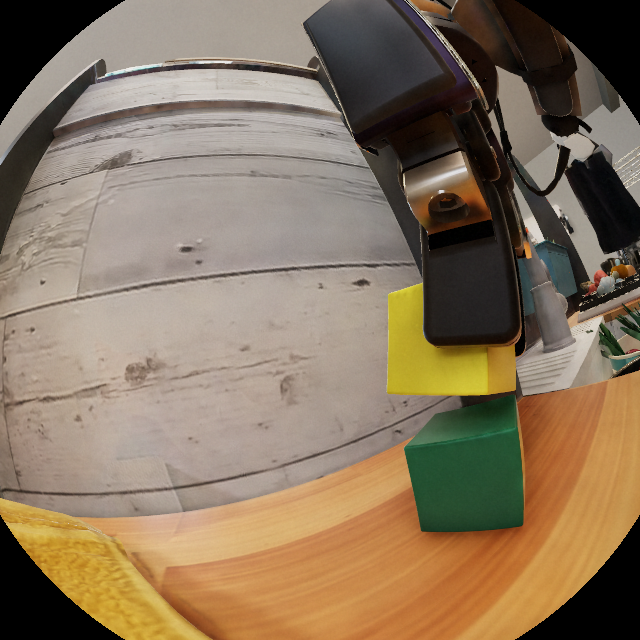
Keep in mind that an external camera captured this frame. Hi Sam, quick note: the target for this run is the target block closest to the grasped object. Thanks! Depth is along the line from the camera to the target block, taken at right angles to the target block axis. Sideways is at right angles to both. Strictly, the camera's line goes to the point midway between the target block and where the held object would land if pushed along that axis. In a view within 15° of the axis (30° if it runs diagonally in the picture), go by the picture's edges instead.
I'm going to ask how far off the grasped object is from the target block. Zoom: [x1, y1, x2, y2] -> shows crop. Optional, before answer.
[310, 270, 570, 530]
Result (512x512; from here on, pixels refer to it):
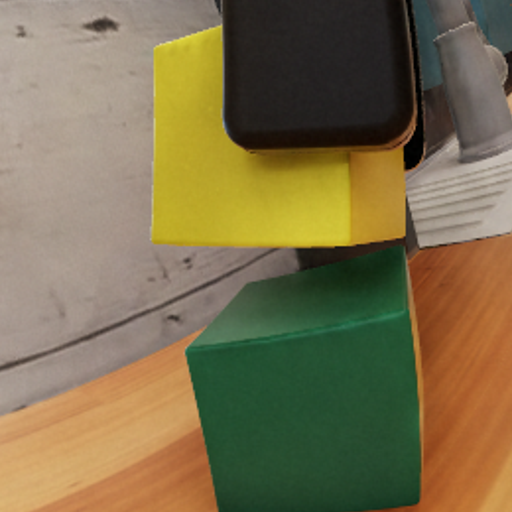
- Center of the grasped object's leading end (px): (288, 243)
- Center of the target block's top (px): (309, 293)
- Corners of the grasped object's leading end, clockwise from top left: (148, 244), (252, 241), (406, 237), (349, 246)
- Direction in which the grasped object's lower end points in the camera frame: [-0.06, 0.97, -0.25]
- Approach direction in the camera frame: [0.25, 0.94, -0.22]
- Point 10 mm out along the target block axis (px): (294, 228)
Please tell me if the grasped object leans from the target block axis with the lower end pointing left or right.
Left
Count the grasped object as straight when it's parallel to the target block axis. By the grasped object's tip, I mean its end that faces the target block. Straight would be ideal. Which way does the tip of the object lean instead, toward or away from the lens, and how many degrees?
Toward the lens, 9.9°
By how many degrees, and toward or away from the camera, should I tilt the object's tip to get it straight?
9.9 degrees, away from the camera.
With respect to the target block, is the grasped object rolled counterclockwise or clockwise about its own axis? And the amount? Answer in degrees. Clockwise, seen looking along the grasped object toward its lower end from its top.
Clockwise, 13.4°
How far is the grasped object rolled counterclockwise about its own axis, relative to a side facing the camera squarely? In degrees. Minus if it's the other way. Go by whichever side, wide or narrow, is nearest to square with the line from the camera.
-25.7
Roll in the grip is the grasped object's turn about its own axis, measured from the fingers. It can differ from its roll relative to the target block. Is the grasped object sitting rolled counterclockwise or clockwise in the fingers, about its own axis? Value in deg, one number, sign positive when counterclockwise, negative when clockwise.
-8.7
